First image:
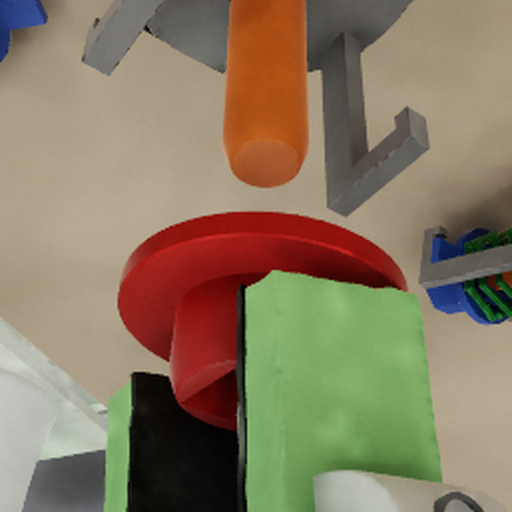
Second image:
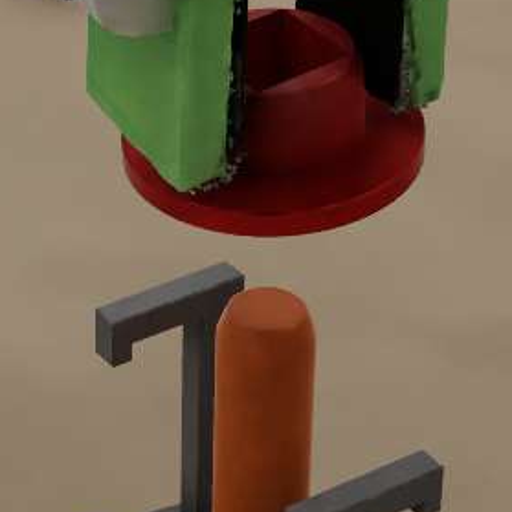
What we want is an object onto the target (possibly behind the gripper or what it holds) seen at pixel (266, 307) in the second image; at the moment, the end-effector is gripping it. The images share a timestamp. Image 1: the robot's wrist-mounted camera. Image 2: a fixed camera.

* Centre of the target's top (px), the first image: [264, 164]
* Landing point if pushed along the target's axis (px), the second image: [268, 308]
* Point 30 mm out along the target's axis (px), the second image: [273, 119]
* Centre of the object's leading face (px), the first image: [264, 296]
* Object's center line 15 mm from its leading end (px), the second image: [270, 56]
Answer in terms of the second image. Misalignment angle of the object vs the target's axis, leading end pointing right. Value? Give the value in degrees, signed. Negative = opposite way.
+3.2
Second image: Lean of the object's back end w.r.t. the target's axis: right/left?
Left
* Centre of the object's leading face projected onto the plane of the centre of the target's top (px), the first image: [266, 165]
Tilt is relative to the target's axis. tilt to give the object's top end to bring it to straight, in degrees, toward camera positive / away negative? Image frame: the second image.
-2.1°
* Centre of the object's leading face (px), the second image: [273, 153]
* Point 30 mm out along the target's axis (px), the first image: [262, 325]
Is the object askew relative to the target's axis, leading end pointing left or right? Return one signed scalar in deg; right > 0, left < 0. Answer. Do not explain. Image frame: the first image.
+2.4
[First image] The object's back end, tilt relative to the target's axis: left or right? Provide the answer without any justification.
Left
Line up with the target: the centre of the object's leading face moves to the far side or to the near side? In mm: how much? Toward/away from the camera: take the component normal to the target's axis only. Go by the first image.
Near side, 0.2 mm
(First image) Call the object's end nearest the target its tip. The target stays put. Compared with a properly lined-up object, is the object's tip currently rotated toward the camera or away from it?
The tip is rotated 3.0° toward the camera.
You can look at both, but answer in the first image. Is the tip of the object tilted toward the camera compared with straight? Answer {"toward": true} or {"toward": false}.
{"toward": true}
